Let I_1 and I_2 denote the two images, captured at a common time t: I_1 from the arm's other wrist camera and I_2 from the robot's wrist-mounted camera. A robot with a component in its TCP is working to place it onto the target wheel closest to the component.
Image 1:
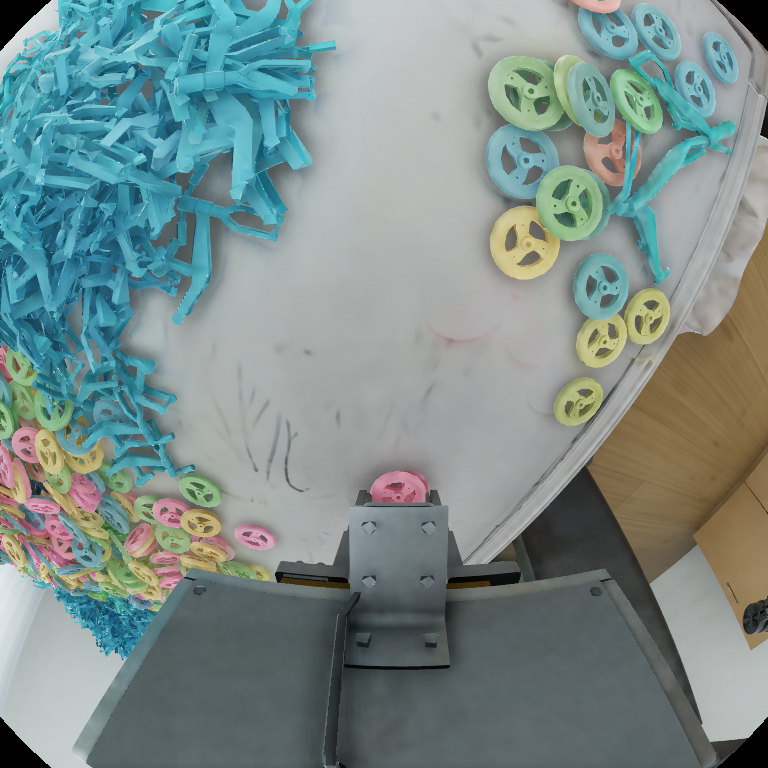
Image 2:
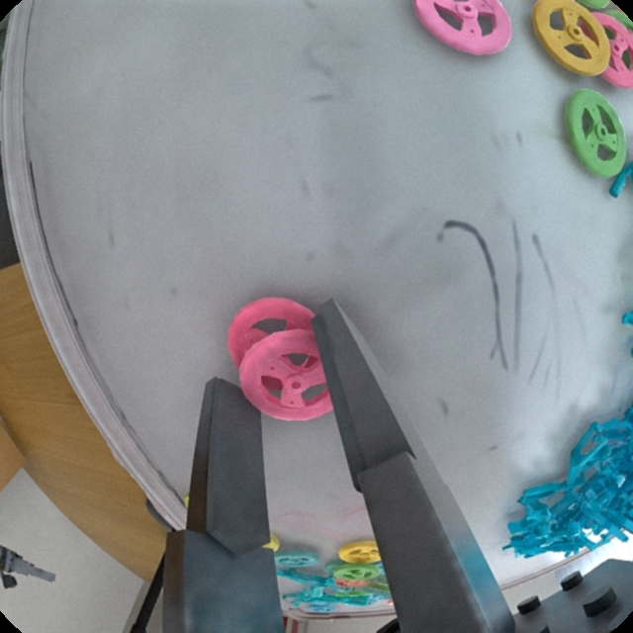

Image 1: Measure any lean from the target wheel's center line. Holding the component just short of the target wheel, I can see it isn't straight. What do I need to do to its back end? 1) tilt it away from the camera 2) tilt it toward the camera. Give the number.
1
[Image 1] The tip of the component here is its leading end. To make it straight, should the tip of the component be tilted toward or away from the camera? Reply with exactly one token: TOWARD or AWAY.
TOWARD
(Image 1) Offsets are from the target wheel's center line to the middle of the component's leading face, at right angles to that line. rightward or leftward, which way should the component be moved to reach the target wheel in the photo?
rightward
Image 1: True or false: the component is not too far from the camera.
True
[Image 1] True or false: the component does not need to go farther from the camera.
False
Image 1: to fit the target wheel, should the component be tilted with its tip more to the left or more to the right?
left
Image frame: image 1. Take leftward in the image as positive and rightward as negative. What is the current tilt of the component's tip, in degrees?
-3°
